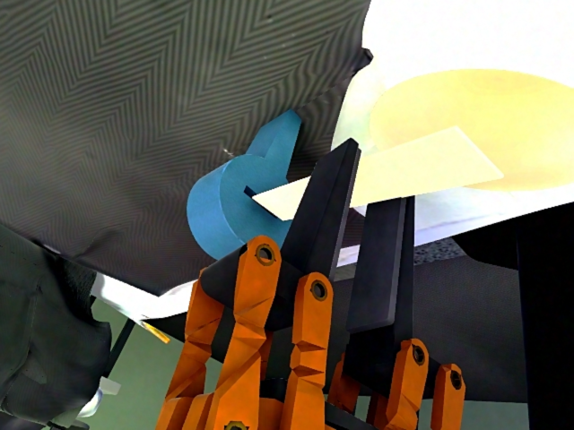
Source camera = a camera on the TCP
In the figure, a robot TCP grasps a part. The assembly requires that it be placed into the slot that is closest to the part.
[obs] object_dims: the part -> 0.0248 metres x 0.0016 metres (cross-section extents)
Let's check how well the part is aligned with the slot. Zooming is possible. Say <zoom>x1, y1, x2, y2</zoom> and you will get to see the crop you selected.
<zoom>220, 150, 350, 280</zoom>
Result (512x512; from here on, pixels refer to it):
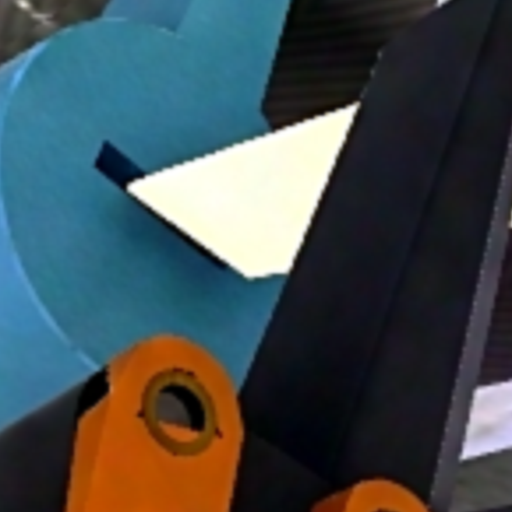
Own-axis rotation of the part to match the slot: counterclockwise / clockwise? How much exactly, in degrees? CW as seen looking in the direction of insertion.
counterclockwise, 1°
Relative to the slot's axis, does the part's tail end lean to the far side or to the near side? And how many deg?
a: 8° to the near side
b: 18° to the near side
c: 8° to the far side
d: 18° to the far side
b
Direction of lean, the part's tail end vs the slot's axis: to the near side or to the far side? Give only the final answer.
near side
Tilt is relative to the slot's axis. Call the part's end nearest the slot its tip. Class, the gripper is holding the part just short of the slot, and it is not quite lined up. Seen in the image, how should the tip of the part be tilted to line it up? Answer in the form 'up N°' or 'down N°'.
down 3°
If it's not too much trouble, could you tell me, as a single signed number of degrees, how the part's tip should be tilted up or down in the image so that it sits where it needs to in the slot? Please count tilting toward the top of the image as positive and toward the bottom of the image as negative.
-3°
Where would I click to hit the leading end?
(190, 231)
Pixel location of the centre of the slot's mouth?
(165, 206)
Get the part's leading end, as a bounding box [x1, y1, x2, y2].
[126, 182, 252, 279]
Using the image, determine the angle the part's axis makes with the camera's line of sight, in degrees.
27°
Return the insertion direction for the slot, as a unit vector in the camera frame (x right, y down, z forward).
[-0.68, 0.26, 0.68]
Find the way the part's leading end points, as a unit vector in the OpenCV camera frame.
[-0.48, 0.10, 0.87]
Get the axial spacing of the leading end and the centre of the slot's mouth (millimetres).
3.6 mm
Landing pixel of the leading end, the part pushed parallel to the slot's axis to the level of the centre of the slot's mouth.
(175, 237)
